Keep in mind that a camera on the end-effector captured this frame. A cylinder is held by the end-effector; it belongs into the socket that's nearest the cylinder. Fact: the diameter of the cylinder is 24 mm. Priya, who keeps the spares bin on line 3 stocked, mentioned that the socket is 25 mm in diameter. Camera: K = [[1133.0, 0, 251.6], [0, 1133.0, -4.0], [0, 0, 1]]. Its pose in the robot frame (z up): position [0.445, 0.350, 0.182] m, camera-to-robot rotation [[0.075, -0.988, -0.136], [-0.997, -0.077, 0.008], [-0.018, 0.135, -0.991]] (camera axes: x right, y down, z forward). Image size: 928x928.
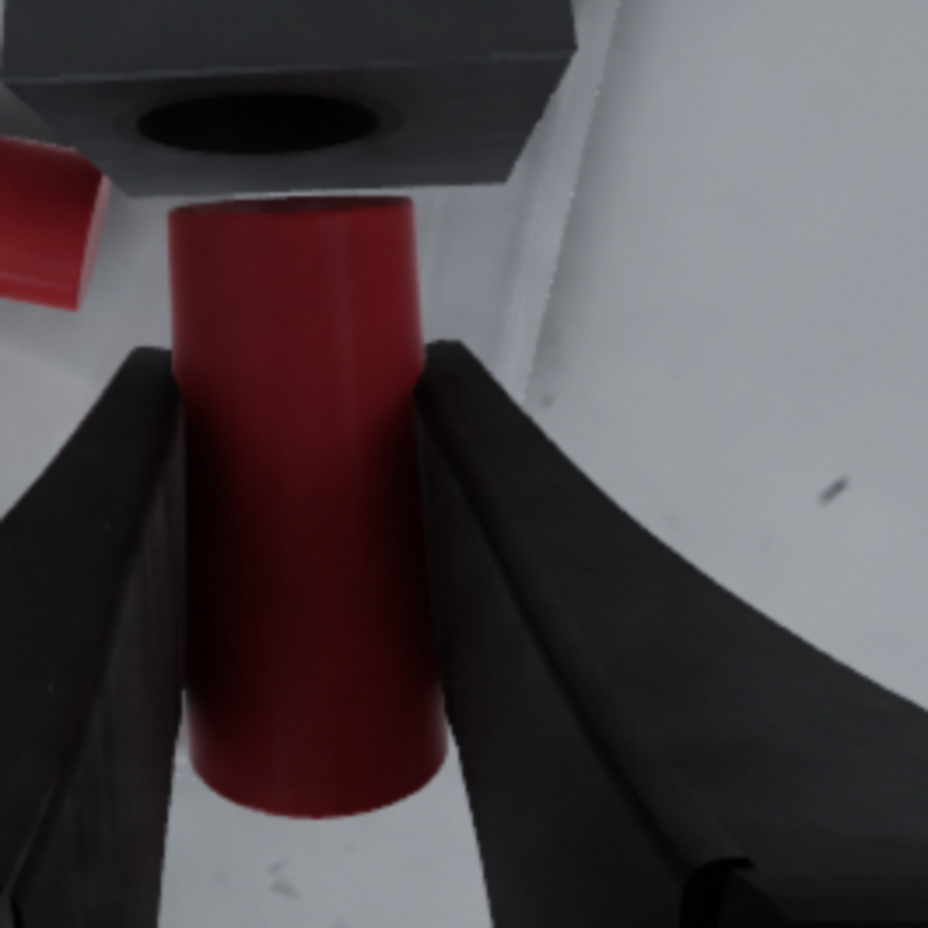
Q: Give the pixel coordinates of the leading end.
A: (290, 203)
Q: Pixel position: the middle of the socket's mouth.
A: (258, 126)
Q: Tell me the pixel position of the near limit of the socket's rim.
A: (255, 93)
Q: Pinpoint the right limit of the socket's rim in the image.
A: (380, 123)
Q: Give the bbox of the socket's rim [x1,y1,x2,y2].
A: [134, 93, 381, 154]
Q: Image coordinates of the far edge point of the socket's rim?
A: (260, 154)
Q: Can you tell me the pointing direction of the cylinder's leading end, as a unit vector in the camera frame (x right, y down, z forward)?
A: [-0.05, -0.99, 0.12]
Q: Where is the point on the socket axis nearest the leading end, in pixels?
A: (259, 209)
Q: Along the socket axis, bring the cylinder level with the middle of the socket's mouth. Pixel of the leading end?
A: (287, 118)
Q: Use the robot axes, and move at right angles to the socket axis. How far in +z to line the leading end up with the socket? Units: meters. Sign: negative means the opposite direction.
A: -0.0025
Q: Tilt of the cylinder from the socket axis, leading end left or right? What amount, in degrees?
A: 1° left
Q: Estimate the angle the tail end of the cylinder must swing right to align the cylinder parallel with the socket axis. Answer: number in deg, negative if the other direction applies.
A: -1
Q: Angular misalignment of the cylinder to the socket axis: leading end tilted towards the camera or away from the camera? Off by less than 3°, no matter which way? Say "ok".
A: Towards
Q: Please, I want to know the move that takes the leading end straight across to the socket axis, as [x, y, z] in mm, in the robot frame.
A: [-1.7, 2.9, -2.5]
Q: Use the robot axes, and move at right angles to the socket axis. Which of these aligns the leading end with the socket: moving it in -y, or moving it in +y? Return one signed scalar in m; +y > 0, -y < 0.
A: 0.0029
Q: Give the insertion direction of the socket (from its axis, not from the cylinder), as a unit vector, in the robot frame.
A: [0.87, 0.09, -0.48]
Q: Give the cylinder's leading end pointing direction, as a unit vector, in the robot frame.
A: [0.96, 0.12, -0.25]
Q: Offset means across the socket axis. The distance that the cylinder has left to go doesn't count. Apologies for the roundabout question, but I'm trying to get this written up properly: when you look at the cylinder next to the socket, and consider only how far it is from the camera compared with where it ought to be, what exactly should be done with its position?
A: Move it farther from the camera
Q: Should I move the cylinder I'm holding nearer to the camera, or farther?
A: I should move it farther.
